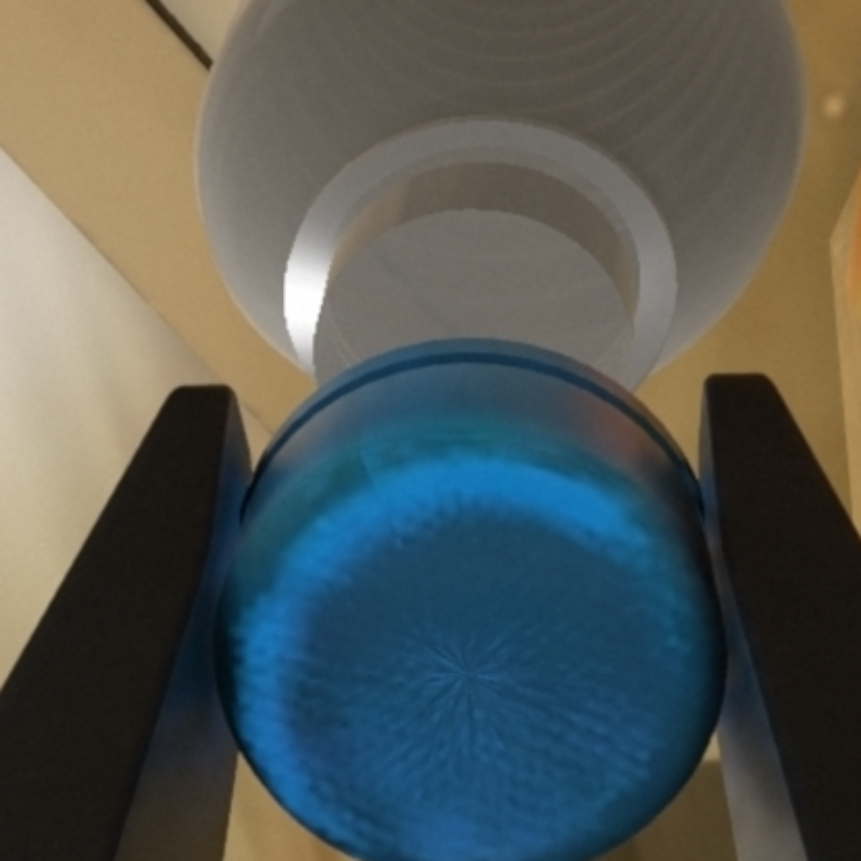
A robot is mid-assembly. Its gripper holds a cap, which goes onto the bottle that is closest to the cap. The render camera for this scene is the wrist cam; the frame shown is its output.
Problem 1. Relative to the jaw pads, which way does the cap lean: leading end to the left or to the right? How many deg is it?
1.1° left
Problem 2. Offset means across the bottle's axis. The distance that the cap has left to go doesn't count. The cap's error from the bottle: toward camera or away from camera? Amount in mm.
Toward camera, 1.9 mm.
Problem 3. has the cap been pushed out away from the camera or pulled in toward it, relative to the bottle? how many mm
pulled in toward the camera, 1.9 mm
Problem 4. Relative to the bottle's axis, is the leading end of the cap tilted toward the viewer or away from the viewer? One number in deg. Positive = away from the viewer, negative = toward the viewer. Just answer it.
+9.2
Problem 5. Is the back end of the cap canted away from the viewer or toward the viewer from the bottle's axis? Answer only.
Toward
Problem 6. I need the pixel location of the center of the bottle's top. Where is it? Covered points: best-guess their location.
(471, 354)
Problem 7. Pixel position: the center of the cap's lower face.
(472, 563)
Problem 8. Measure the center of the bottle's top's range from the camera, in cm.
16.8 cm
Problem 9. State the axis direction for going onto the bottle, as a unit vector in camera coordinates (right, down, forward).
[0.11, -0.48, 0.87]
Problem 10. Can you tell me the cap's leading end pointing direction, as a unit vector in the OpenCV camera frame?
[0.12, -0.33, 0.94]
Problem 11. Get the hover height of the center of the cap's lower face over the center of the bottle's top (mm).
33.8
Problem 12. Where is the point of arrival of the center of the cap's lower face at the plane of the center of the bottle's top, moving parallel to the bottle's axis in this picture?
(474, 333)
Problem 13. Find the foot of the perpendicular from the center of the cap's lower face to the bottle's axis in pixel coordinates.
(468, 586)
